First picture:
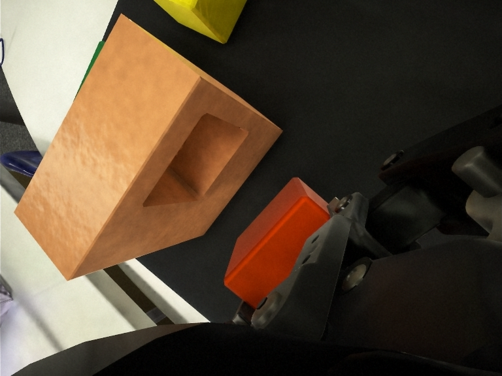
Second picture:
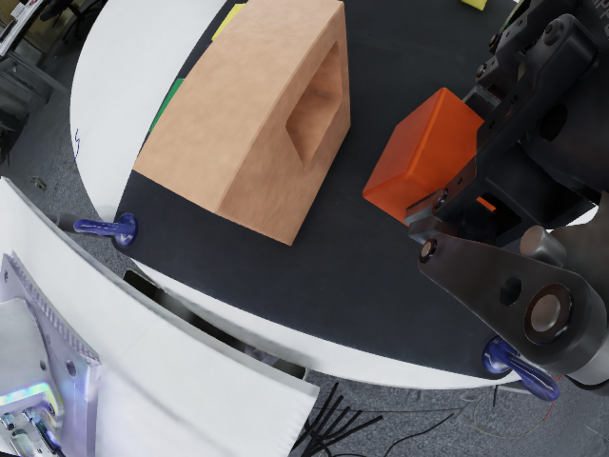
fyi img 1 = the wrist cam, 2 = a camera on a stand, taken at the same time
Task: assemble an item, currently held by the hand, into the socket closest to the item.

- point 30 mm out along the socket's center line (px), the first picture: (245, 204)
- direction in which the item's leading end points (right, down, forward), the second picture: [-0.86, -0.50, -0.11]

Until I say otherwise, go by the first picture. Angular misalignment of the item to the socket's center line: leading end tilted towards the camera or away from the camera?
towards

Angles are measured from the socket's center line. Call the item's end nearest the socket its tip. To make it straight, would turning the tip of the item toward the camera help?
No
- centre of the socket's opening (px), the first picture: (201, 165)
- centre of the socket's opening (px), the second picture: (320, 108)
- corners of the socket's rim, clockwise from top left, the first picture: (204, 111), (249, 132), (199, 200), (140, 207)
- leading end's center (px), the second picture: (400, 143)

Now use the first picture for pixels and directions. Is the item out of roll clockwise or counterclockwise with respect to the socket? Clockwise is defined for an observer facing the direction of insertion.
clockwise
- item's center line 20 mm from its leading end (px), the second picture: (432, 167)
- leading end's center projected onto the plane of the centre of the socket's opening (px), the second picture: (319, 112)

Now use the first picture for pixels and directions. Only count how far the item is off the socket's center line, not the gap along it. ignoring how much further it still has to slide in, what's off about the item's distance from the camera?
it's too far
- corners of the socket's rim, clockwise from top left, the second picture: (337, 38), (342, 99), (305, 170), (284, 125)
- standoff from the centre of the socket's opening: 41.3 mm
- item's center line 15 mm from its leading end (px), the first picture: (286, 241)
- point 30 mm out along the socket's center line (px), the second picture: (378, 130)
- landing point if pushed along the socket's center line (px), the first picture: (202, 166)
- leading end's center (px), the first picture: (262, 221)

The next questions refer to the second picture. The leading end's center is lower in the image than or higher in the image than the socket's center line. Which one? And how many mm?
lower, 1.8 mm

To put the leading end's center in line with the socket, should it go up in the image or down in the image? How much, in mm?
up, 1.8 mm
